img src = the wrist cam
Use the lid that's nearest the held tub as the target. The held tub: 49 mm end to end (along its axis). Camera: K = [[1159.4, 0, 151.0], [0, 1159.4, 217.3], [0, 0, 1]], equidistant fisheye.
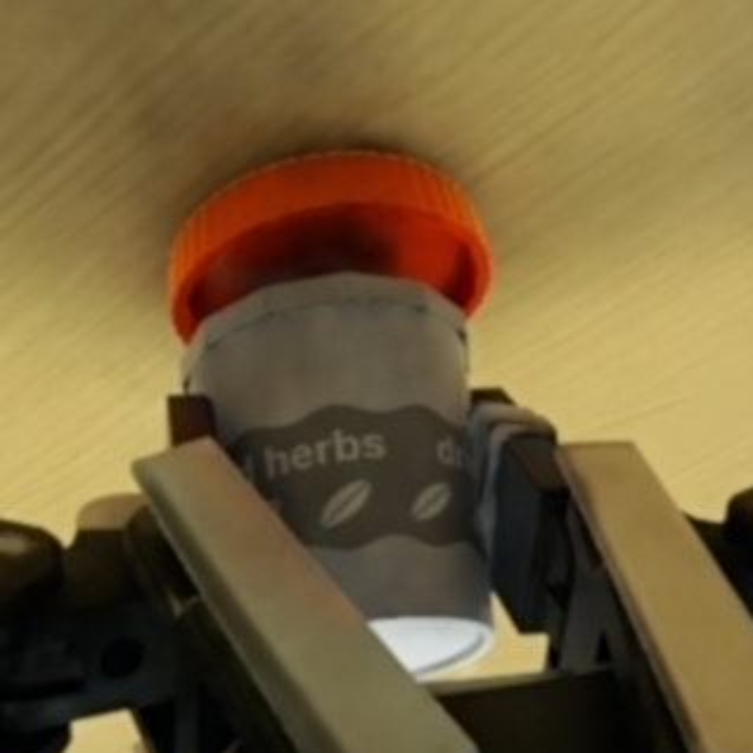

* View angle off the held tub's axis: 60°
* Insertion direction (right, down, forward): [-0.06, -0.79, 0.61]
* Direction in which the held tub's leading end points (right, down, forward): [-0.04, -0.79, 0.61]
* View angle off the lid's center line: 58°
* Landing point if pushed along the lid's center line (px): (318, 315)

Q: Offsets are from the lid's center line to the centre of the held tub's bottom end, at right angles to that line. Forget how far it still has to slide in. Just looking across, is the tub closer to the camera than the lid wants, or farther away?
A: farther away

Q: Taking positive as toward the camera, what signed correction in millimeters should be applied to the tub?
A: +2.9 mm

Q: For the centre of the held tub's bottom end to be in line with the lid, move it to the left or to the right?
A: Right

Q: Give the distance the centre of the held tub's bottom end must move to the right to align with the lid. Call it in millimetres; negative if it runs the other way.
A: 2.7

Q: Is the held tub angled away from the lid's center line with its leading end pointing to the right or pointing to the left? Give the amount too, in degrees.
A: Right, 1°

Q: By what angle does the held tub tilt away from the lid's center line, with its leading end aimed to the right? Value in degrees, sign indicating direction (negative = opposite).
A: 1
